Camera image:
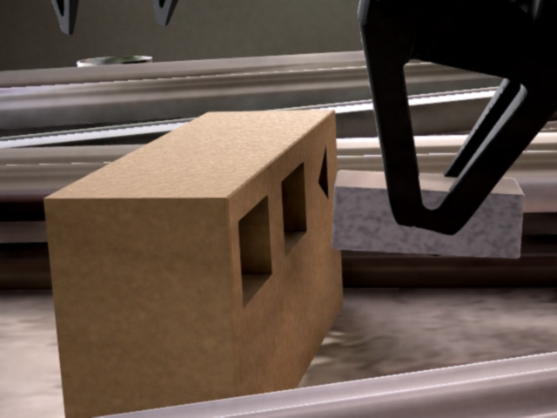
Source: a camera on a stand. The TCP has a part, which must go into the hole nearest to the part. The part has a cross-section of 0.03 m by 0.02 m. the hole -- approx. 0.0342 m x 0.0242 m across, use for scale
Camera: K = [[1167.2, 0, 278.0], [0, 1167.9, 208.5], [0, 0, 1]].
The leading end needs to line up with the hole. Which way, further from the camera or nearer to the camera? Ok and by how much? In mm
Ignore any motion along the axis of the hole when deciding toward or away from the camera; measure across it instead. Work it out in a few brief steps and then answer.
Leading end at [334, 208], hole at [294, 207]
Gap along the axis ≈ 13.2 mm
Pushed straight in, it lands at [294, 208]
Its miss has a component of 0.0 px nearer to the camera
Scale that way ≈ 0.66 px/mm
Offset = 0.0 / 0.66 = 0.0 mm
Final answer: 0.0 mm
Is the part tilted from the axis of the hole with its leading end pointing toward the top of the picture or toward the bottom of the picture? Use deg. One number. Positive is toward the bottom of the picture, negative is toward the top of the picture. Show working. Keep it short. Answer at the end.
Leading end at [334, 208]
50 mm back along its center line: [492, 215]
If it were straight, that would be at [492, 208]
The difference has a component of 7.7 px toward the bottom of the picture
At about 3.18 px/mm, that's 7.7 / 3.18 = 2.4 mm
Its rear end leans asin(2.4 / 50) = 3° that way, so its leading end points toward the top of the picture
Final answer: -3
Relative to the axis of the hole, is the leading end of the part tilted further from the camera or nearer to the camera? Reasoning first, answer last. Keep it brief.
If it were straight, the part would be seen about 80° from end-on
It's seen about 88° from end-on
Its rear end leans 88 - 80 = 8° further from the camera, so its leading end points nearer to the camera
Final answer: Nearer
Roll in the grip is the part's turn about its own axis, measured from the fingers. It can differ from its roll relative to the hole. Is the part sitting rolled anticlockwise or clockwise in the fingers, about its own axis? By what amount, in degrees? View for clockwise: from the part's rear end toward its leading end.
Clockwise, 1°
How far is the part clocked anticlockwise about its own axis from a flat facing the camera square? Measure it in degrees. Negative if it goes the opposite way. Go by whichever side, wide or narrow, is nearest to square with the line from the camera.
12
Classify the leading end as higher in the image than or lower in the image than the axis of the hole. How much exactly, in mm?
Lower, 0.2 mm
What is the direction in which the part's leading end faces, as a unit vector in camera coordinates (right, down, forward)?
[-1.00, -0.05, 0.08]
